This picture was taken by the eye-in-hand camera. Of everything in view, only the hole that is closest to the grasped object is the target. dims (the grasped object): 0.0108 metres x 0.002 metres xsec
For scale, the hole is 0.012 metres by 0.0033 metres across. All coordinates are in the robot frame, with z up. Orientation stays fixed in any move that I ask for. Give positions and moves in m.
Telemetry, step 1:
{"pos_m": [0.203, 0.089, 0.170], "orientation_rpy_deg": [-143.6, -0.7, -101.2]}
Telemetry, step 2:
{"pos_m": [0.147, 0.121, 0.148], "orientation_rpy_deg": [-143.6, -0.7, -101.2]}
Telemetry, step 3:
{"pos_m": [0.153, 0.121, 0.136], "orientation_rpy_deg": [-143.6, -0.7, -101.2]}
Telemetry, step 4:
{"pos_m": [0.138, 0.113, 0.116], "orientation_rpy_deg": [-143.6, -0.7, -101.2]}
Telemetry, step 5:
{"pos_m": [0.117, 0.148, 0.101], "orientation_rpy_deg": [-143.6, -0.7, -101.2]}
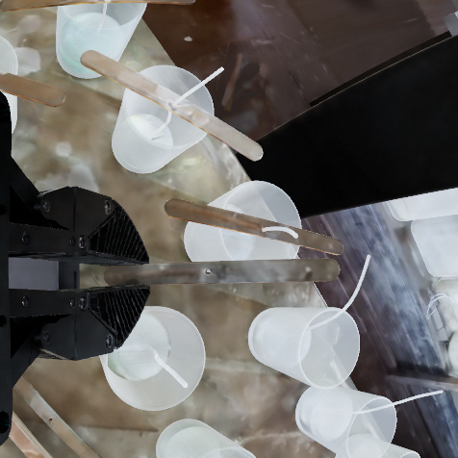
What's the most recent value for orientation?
[-143.6, -0.7, -101.2]
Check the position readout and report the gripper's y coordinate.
0.148
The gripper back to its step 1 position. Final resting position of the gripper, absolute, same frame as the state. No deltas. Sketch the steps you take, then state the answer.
Now at [0.117, 0.148, 0.101]
Move by [0.086, -0.059, 0.069]
x: 0.117 + 0.086 = 0.203
y: 0.148 - 0.059 = 0.089
z: 0.101 + 0.069 = 0.170
So: [0.203, 0.089, 0.170]
